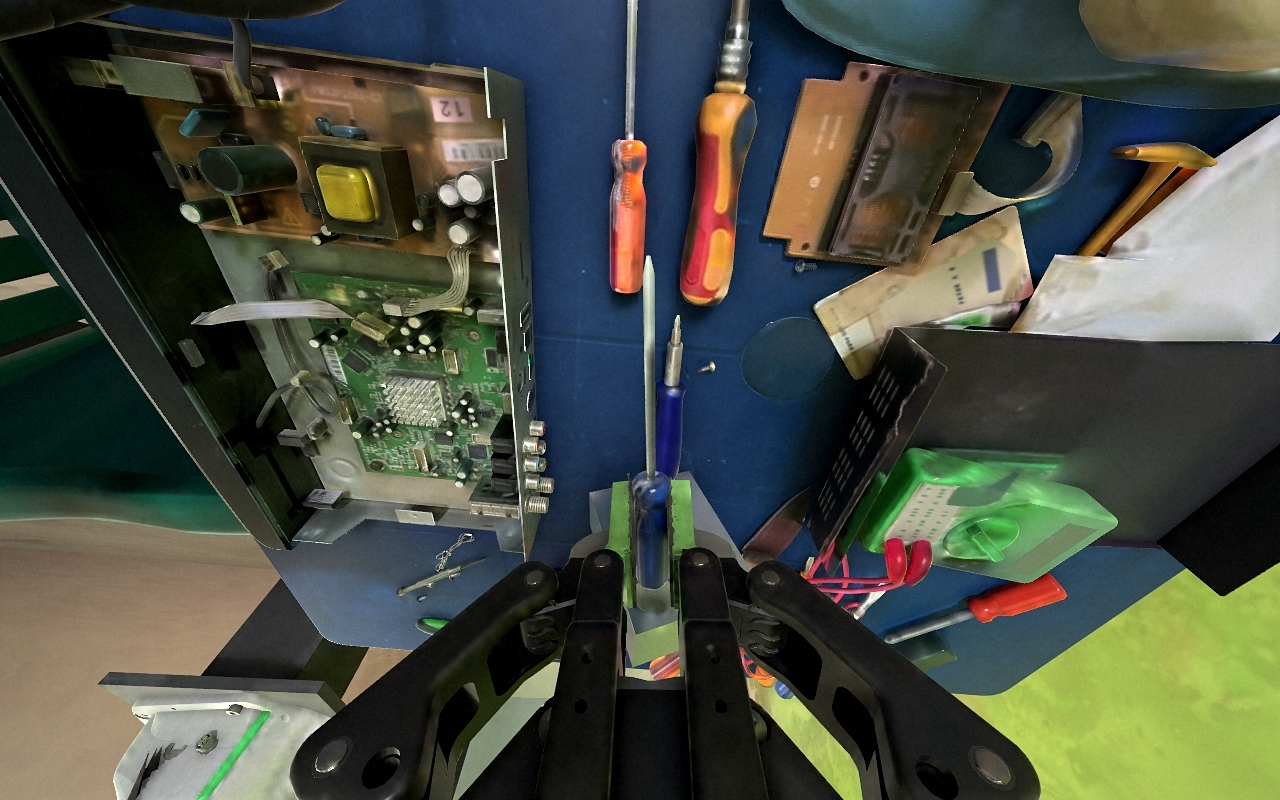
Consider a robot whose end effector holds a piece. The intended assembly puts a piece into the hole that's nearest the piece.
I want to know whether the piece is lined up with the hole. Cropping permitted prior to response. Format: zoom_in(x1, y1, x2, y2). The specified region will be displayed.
zoom_in(560, 470, 760, 670)
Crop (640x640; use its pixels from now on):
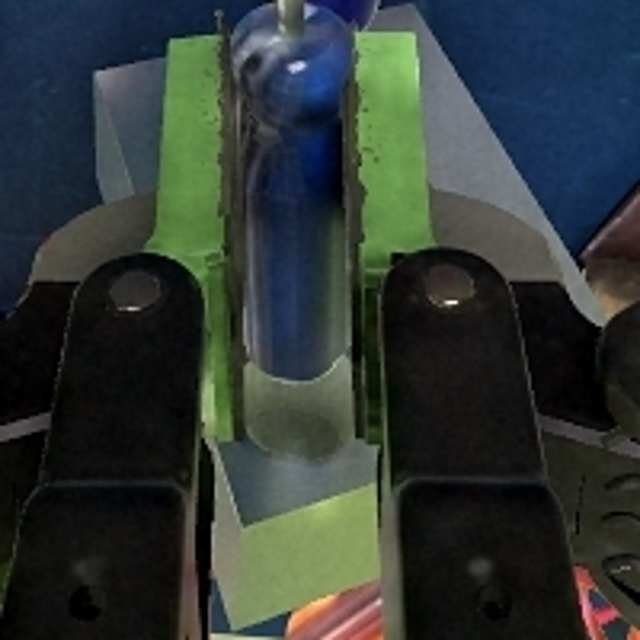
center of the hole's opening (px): [299, 396]
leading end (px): [295, 342]
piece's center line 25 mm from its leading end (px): [293, 226]
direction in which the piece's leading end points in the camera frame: [0.02, 0.84, 0.55]
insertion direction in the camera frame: [-0.05, 0.83, 0.56]
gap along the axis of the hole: 18.3 mm
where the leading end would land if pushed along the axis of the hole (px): [286, 414]
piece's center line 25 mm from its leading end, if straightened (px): [309, 229]
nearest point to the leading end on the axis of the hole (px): [308, 324]
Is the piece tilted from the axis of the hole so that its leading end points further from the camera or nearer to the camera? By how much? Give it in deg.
0 degrees
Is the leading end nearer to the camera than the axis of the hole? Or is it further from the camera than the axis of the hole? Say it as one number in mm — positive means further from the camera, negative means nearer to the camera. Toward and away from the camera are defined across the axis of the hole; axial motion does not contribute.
-3.1
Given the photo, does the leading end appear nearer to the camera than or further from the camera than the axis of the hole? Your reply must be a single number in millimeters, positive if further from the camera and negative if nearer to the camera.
-3.1
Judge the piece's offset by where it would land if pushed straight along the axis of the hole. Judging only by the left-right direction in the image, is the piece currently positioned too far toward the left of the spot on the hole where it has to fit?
Yes
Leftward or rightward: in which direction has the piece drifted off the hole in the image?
Leftward
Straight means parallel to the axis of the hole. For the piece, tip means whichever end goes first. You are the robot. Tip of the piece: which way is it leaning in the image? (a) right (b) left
a
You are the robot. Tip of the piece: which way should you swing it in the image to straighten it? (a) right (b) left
b
